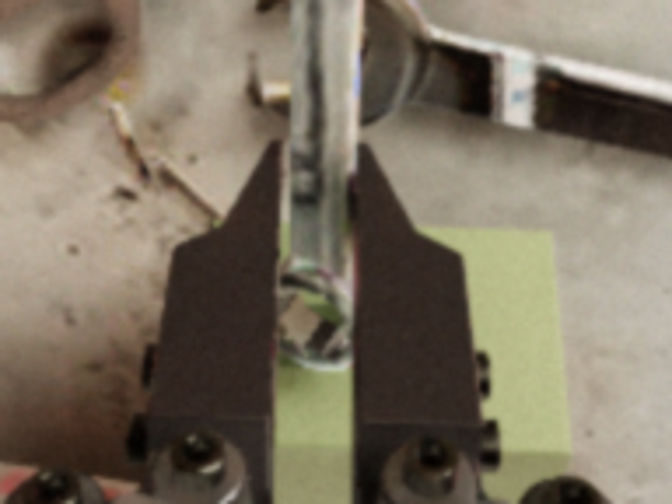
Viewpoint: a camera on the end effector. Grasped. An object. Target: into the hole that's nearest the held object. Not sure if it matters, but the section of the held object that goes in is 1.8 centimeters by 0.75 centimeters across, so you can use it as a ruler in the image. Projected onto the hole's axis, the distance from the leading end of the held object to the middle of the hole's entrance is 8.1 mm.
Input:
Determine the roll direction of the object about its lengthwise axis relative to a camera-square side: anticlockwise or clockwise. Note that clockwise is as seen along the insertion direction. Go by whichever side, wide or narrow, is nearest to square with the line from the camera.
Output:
clockwise
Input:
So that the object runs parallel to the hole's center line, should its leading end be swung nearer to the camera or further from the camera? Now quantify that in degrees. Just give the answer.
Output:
further, 24 degrees
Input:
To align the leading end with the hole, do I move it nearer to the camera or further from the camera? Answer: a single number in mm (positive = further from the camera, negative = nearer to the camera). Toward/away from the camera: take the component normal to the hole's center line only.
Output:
+6.7
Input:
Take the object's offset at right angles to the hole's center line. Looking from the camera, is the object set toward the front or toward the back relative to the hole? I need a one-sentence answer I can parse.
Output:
It is set toward the front.
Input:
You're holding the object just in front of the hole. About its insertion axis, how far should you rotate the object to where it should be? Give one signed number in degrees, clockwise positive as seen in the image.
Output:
-22°
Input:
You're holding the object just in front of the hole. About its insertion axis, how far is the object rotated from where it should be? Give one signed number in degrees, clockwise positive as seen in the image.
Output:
+22°
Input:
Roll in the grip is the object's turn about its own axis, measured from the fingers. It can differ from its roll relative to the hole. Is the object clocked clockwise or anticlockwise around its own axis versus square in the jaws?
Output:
clockwise
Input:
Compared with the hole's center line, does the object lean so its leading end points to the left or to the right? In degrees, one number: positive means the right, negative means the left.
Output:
0
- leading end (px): (320, 353)
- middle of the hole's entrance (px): (324, 335)
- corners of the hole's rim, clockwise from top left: (261, 301), (390, 306), (390, 370), (256, 365)
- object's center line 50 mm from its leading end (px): (318, 71)
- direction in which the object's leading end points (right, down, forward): [-0.01, 0.90, 0.43]
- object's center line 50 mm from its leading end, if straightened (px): (320, 181)
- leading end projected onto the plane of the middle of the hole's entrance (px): (320, 375)
